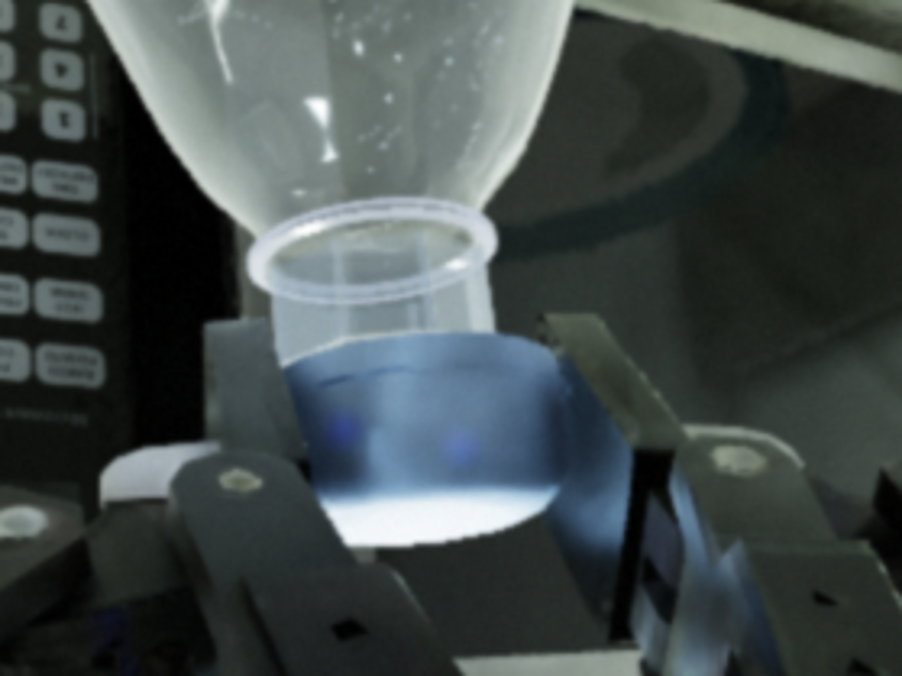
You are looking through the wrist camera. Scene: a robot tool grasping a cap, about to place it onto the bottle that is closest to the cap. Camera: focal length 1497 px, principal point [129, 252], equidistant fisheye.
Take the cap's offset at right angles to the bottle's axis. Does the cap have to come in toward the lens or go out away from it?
out
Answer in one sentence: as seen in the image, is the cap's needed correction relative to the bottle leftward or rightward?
Its needed correction is leftward.
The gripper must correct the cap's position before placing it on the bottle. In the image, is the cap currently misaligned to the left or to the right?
To the right
